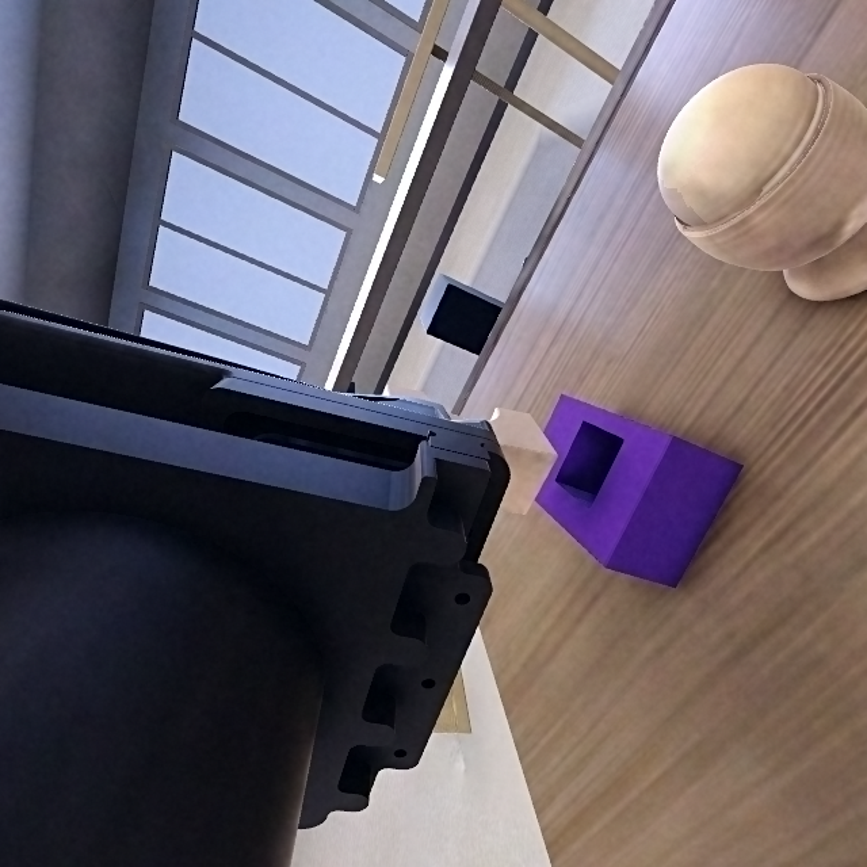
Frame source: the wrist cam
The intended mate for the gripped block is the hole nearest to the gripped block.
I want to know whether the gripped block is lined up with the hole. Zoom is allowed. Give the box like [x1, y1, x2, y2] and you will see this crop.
[440, 350, 720, 630]
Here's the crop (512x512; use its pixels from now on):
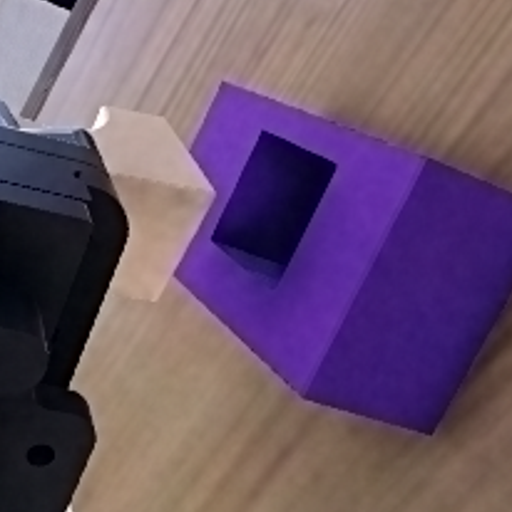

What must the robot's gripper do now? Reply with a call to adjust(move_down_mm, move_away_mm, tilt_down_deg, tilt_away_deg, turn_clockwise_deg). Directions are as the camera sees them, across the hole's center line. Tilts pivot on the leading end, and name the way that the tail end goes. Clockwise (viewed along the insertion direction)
adjust(-8.4, 3.7, -8, 3, -17)

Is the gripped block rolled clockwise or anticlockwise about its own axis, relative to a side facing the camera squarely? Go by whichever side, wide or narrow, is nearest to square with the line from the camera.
clockwise

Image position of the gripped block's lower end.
(164, 208)

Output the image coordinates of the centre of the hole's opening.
(267, 205)

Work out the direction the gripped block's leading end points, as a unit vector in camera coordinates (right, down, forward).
[0.93, 0.17, 0.33]

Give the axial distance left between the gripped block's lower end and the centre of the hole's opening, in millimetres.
27.3

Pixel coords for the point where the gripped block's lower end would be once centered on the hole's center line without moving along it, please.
(169, 169)

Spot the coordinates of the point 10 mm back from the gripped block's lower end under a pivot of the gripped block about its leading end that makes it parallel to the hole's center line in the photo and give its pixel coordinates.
(125, 194)

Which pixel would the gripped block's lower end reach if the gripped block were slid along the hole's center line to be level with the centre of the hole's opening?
(264, 243)
